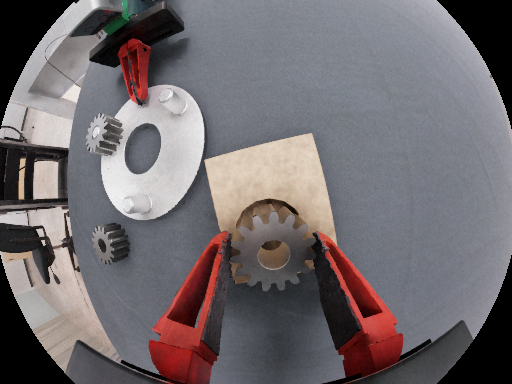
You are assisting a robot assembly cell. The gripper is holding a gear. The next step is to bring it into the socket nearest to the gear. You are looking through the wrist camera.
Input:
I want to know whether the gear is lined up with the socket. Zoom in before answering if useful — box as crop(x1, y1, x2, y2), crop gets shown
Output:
crop(180, 160, 340, 320)
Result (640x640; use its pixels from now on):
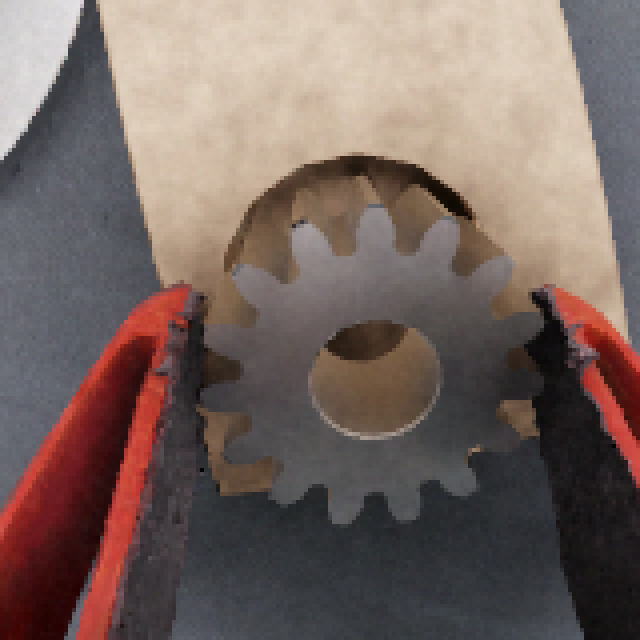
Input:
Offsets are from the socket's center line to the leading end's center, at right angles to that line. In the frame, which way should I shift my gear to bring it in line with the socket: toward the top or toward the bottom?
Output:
top
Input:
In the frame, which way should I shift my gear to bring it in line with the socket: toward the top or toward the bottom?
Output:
top
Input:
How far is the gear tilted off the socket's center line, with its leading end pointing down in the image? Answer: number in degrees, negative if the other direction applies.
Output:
-4
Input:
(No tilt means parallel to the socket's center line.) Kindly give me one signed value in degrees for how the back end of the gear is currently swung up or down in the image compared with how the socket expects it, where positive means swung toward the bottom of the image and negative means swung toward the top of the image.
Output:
+4°
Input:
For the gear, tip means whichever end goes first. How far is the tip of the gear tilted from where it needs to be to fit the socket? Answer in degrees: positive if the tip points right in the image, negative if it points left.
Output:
-6°
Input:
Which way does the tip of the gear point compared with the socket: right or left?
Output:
Left
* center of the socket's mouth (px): (359, 294)
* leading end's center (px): (361, 314)
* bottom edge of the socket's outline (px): (357, 424)
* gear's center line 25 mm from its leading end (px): (375, 380)
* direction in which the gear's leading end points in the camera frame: [0.01, -0.06, 1.00]
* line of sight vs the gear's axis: 19 deg
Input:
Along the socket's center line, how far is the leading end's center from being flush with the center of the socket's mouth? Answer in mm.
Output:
Unclear when looking along the axis: probably 0 to 9 mm. A look from the side would settle it.
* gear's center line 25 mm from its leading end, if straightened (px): (355, 367)
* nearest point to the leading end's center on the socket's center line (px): (358, 300)
